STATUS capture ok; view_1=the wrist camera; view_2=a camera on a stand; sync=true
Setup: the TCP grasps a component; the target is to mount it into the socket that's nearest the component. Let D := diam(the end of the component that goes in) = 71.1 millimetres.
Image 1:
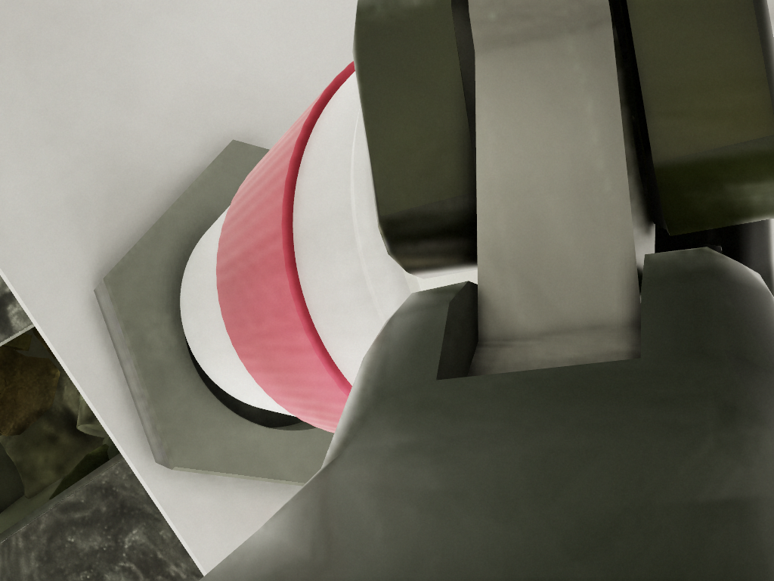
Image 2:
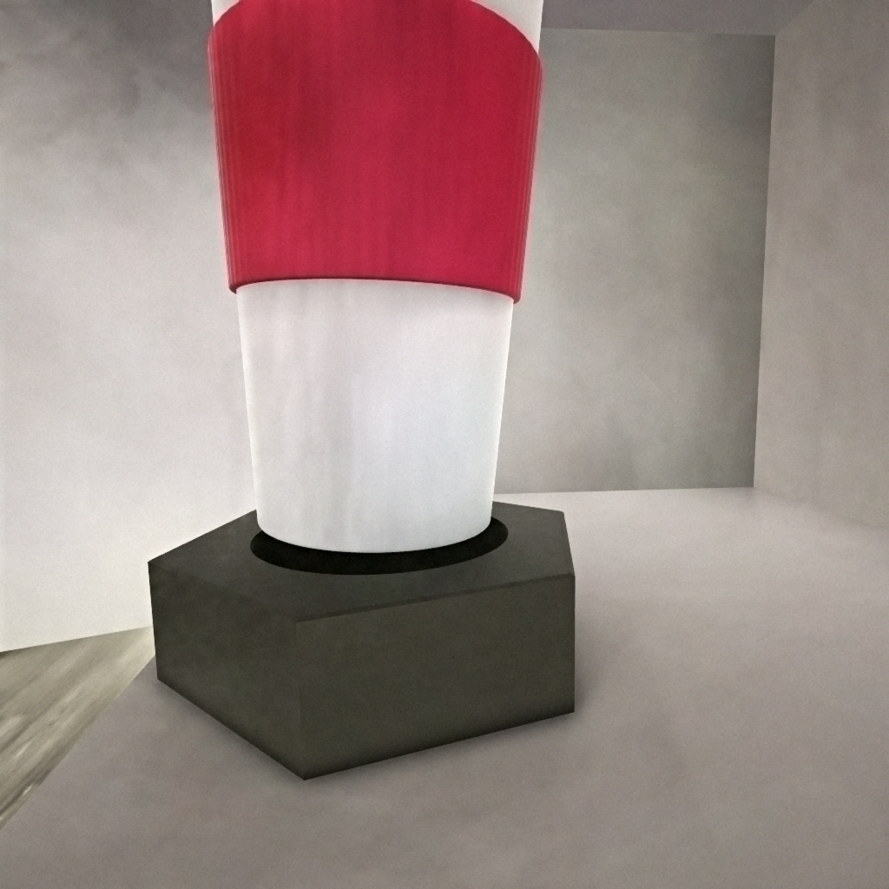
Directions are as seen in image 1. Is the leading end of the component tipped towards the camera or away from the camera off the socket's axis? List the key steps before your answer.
Leading end at (285, 304)
50 mm back along its center line: (348, 284)
If it were straight, that would be at (340, 286)
The difference has a component of 8.1 px away from the camera
At about 3.48 px/mm, that's 8.1 / 3.48 = 2.3 mm
Its tail end leans asin(2.3 / 50) = 3° that way, so its leading end points towards the camera
Final answer: towards
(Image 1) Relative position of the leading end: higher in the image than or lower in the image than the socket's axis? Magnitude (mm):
higher, 5.0 mm
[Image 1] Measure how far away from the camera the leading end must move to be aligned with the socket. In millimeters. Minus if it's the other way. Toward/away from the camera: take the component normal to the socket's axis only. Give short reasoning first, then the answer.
Image 1: leading end at (285, 304), socket at (296, 317)
Image 2: leading end at (376, 517), socket at (382, 531)
Let g be the gap along the axis, d the offset away from image 1's camera, and s the offset downward in image 1
s ≈ -5.0 mm
In image 1 it looks -2.3 mm out along the axis: 0.31 g + 0.95 d + 0.03 s = -2.3
In image 2 it looks 4.3 mm out along the axis: 0.97 g - 0.08 d - 0.25 s = 4.3
Solving: g = 2.9 mm, d = -3.2 mm
Final answer: 3.2
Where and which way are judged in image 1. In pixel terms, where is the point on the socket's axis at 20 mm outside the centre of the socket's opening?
(316, 311)
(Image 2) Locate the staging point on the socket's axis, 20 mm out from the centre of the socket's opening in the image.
(379, 463)
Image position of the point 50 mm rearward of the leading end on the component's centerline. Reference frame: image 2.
(378, 347)
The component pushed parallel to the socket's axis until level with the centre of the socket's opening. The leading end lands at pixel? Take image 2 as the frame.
(377, 527)
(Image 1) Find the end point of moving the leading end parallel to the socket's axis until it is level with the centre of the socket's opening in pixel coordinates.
(282, 305)
